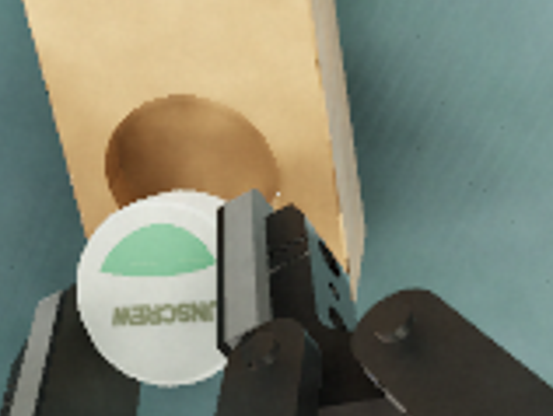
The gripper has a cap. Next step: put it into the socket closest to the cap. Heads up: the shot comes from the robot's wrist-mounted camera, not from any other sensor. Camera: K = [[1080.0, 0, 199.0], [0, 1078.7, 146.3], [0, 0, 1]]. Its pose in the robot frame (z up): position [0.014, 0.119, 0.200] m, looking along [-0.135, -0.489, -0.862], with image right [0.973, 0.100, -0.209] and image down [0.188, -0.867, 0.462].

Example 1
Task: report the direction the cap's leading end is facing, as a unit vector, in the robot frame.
[0.16, -0.39, -0.91]

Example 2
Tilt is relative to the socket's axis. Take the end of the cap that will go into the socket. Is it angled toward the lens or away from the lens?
Away from the lens

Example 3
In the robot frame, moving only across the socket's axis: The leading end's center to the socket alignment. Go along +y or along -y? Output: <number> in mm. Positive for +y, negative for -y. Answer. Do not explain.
9

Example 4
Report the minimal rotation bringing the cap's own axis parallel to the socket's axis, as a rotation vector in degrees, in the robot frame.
[23, 10, 0]

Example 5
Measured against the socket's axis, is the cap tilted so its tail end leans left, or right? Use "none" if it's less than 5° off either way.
left

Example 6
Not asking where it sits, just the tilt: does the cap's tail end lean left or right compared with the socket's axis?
left

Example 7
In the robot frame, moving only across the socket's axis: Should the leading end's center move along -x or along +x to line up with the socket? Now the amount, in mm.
-x, 5 mm

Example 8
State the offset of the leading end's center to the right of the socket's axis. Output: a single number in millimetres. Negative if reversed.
7

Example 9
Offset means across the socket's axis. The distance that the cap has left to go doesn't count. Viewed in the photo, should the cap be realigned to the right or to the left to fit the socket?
Left

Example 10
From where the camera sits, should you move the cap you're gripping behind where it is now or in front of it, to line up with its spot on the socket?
In front

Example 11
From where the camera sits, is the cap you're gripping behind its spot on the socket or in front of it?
Behind

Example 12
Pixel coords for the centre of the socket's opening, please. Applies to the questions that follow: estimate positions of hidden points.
(190, 176)

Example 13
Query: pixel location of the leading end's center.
(187, 279)

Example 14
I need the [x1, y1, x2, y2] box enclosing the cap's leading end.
[105, 190, 274, 368]

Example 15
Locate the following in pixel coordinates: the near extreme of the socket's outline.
(220, 103)

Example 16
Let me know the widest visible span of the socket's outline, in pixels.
179 px

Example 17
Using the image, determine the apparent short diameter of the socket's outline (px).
151 px

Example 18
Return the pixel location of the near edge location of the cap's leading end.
(229, 202)

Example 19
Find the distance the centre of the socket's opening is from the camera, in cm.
20.4 cm

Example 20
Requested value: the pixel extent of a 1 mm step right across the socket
5.3

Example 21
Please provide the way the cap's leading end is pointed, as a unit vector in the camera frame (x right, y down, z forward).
[0.31, -0.05, 0.95]

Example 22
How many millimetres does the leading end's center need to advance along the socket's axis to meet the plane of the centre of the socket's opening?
20 mm

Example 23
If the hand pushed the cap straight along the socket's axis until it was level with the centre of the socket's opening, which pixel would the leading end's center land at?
(210, 221)
